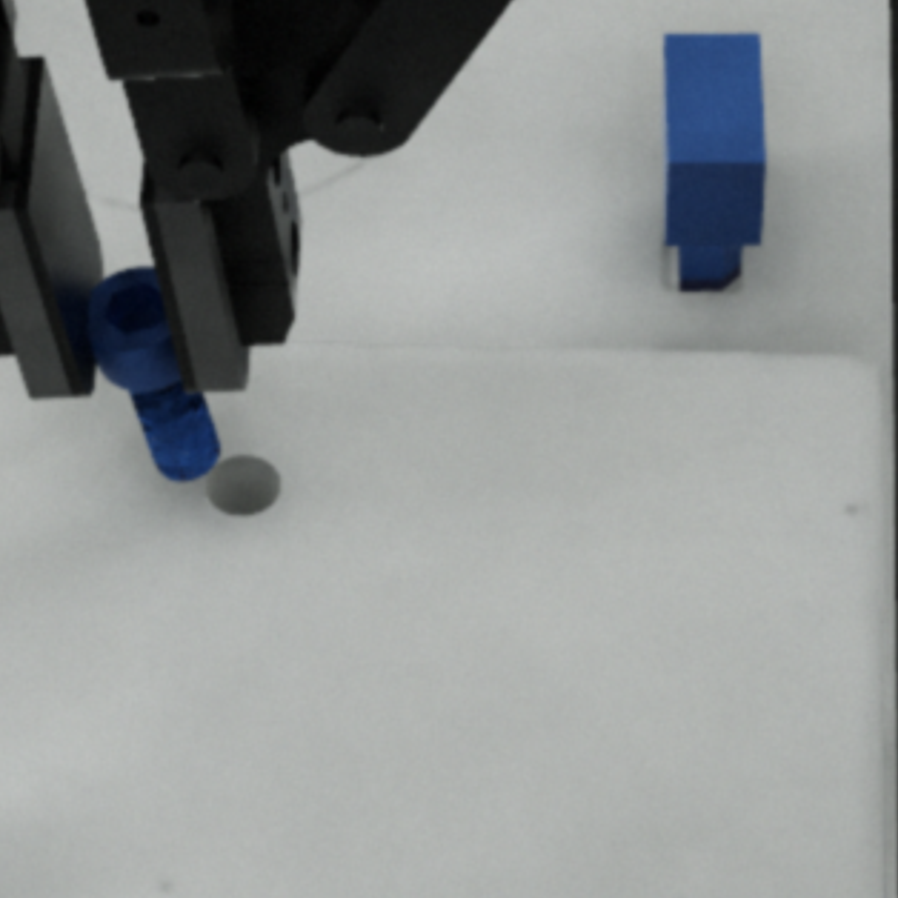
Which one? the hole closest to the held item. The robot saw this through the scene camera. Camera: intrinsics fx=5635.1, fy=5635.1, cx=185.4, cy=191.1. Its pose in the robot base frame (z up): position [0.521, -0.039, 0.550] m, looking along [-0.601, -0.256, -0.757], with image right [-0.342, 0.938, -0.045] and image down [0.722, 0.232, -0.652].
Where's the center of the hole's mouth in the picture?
x=243, y=484
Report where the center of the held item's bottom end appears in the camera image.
x=187, y=454
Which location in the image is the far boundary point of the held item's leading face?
x=185, y=426
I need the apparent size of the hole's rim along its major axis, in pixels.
75
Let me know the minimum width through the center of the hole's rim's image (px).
59
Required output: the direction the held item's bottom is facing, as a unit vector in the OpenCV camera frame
[0.21, 0.64, 0.74]
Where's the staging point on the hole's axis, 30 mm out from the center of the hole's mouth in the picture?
x=233, y=324
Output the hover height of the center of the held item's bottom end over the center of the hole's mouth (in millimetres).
5
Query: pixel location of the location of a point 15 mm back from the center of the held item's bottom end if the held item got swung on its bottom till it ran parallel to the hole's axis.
x=181, y=374
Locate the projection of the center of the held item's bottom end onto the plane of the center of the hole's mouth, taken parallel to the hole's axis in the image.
x=189, y=478
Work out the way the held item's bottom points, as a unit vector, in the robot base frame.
[-0.06, 0.15, -0.99]
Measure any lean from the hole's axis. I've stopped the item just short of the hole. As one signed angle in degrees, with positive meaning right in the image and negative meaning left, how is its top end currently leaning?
-10°
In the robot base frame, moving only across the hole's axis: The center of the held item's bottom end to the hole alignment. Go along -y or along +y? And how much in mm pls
6 mm +y
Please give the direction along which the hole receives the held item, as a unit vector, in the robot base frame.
[0.00, 0.00, -1.00]
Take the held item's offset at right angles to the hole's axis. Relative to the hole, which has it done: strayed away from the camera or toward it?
away
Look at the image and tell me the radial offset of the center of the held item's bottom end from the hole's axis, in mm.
6
